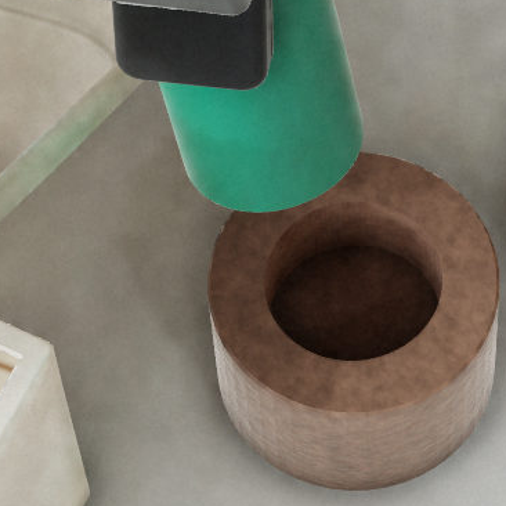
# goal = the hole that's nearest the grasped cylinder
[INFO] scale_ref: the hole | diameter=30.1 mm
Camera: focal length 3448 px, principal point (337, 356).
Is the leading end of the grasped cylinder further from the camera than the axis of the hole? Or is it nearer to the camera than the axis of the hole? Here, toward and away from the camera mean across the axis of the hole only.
Further
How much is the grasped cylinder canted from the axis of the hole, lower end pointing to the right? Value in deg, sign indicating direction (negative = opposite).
9
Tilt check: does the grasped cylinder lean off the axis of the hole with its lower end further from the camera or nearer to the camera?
Nearer
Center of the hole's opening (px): (353, 280)
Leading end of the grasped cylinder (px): (274, 143)
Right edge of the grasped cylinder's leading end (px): (364, 129)
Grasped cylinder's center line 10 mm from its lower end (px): (261, 101)
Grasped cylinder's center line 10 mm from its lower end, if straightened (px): (271, 113)
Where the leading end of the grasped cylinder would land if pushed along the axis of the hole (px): (283, 276)
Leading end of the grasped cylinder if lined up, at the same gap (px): (349, 148)
